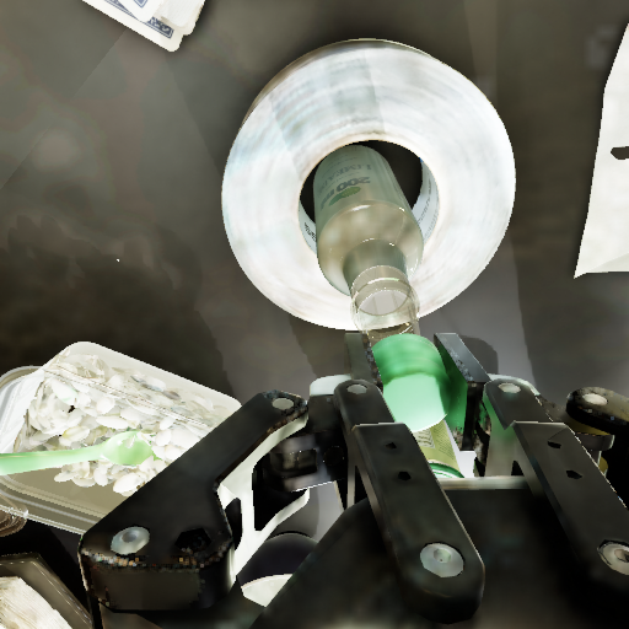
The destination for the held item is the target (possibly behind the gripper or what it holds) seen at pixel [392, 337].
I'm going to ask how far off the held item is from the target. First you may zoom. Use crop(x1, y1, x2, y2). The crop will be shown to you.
crop(310, 310, 460, 460)
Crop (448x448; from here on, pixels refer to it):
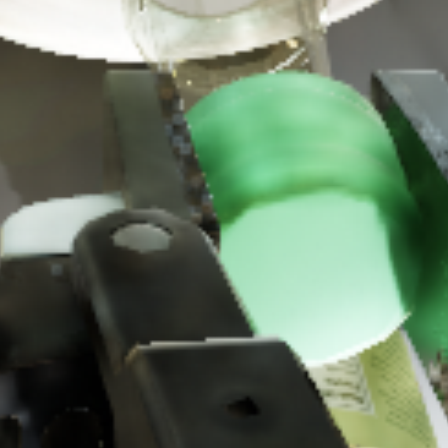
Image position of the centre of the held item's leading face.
[274, 165]
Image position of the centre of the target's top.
[246, 83]
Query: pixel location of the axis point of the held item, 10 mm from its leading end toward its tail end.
[291, 224]
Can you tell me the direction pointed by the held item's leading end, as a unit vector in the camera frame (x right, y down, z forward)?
[-0.03, -0.53, 0.85]
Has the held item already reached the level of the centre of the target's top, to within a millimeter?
no
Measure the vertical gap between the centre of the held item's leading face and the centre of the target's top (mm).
11.3 mm
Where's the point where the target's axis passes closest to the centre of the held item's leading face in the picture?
[262, 144]
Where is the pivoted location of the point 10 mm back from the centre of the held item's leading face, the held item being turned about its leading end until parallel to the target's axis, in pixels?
[290, 226]
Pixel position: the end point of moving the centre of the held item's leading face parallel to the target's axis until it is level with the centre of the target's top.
[258, 104]
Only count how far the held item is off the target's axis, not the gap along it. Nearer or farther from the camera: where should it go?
nearer
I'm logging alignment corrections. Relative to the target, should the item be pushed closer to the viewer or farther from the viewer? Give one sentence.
It should be pushed closer to the viewer.
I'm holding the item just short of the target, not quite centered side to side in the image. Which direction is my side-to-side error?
Rightward.
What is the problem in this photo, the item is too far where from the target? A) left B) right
B
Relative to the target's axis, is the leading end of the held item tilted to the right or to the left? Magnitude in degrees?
left, 1 deg
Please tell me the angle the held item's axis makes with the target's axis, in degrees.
1 deg
